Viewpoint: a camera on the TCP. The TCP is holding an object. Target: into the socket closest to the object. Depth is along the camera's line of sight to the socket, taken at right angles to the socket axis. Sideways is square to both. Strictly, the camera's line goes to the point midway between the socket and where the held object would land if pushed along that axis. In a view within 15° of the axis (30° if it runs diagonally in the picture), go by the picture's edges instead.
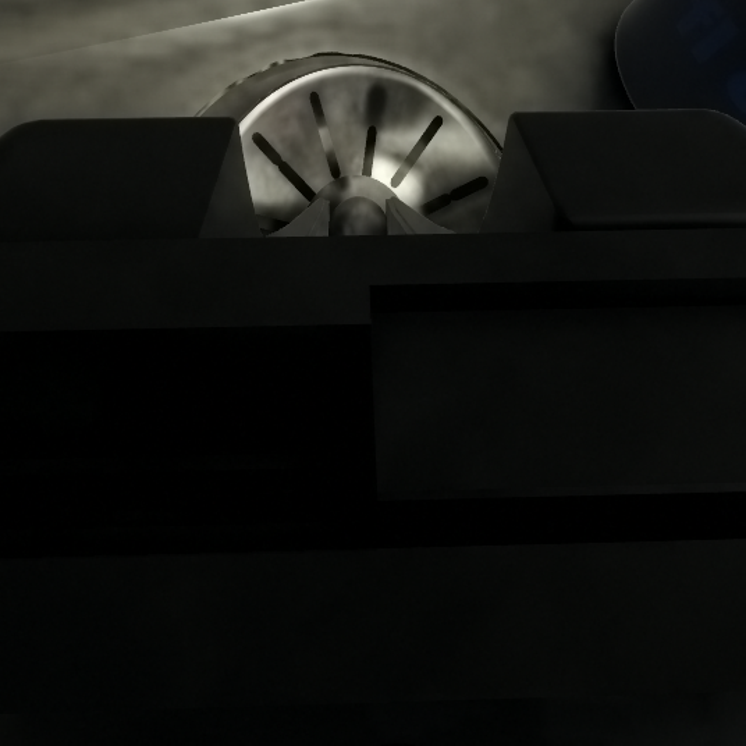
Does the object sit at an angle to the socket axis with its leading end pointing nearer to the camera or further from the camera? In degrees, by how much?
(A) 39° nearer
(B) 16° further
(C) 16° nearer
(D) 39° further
B

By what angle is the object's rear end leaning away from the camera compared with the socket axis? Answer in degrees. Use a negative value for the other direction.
-16

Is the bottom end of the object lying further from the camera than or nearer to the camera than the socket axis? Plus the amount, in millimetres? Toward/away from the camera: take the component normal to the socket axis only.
1 mm nearer
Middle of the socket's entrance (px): [352, 247]
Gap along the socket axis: 6 mm
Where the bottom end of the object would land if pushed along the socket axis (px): [351, 248]
